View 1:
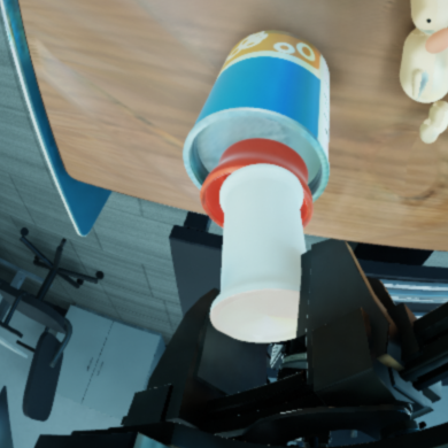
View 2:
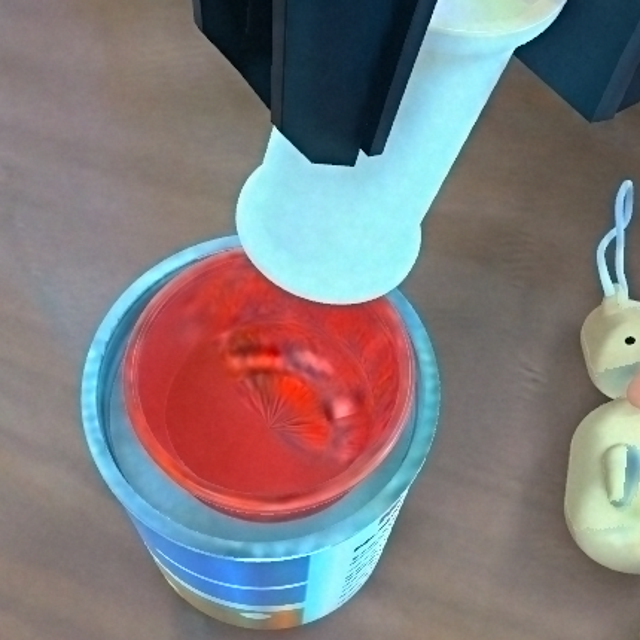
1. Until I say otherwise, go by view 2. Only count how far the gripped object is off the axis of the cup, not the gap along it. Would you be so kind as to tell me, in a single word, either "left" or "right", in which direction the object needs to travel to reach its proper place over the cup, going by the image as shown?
left

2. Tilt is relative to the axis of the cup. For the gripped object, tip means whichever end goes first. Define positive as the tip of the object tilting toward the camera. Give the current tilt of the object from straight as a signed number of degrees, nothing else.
5

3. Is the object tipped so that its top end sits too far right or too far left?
right

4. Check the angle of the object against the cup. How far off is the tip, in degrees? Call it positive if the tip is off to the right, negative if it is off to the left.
-12°

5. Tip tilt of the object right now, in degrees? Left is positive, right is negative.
+12°

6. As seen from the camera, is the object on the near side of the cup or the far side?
far

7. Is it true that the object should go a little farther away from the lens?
No
